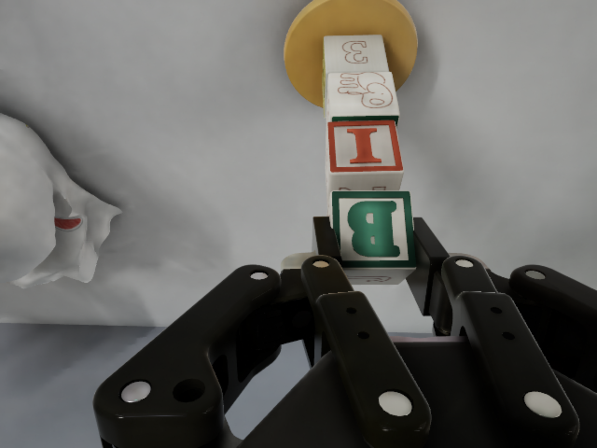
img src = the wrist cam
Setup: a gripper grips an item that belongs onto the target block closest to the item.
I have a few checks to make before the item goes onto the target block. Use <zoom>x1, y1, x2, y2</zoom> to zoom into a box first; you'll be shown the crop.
<zoom>260, 110, 460, 310</zoom>
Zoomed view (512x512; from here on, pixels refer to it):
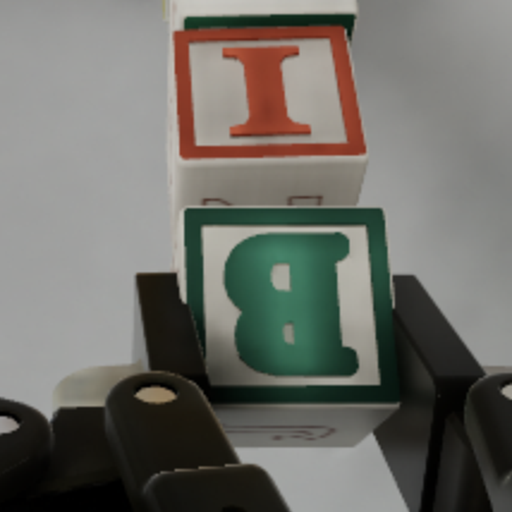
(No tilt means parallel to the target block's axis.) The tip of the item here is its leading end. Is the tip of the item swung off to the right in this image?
Yes.
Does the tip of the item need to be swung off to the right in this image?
No.
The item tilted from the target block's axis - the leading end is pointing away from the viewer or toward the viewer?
toward
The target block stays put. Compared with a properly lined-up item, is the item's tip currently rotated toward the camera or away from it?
The tip is rotated 15° toward the camera.
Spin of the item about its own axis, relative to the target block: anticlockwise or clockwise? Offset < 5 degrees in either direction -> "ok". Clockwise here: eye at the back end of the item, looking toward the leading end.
ok
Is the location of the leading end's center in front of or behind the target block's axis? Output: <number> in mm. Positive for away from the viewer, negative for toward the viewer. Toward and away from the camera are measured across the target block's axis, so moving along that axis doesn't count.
-5.1
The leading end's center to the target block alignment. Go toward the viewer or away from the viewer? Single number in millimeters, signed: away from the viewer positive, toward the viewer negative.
5.1
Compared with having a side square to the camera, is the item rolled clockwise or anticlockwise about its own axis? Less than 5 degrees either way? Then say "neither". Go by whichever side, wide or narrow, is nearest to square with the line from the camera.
clockwise
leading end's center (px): (268, 241)
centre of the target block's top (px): (265, 220)
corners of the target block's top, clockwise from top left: (175, 161), (372, 156), (343, 271), (171, 275)
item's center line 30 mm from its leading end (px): (278, 428)
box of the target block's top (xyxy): [171, 156, 372, 275]
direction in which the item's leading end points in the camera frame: [0.00, -0.95, 0.32]
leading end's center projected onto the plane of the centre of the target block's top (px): (264, 200)
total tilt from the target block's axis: 16 degrees
